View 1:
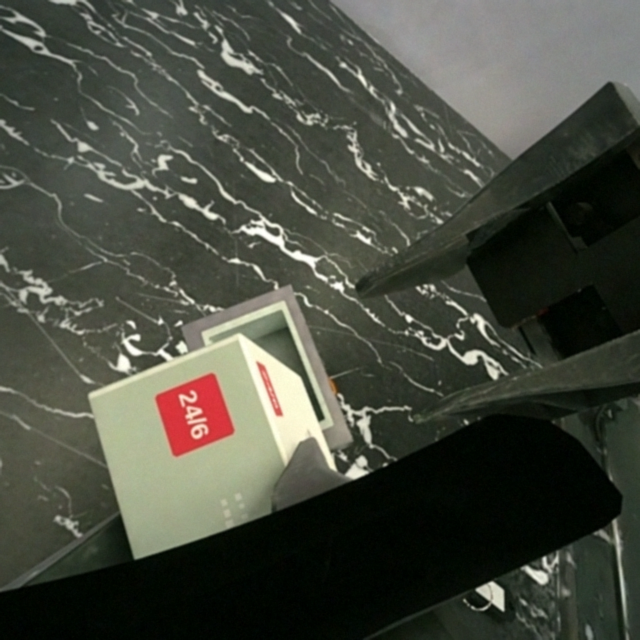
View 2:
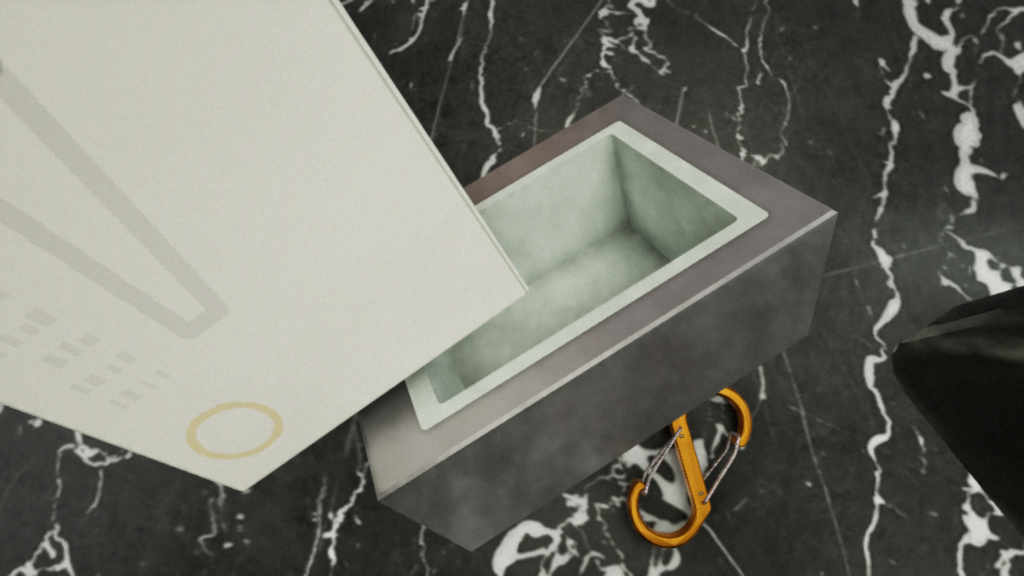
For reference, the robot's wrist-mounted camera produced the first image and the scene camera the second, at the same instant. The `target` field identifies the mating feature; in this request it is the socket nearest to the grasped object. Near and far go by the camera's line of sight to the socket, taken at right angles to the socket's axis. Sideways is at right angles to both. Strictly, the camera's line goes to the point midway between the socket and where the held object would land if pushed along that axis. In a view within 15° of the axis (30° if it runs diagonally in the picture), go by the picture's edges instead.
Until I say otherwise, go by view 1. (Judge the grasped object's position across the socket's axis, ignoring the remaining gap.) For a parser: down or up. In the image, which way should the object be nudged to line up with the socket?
up
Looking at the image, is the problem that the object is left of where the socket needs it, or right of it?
It's right of it.
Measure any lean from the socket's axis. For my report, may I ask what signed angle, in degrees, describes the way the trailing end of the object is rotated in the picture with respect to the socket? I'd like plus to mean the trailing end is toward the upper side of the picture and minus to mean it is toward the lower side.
-6°
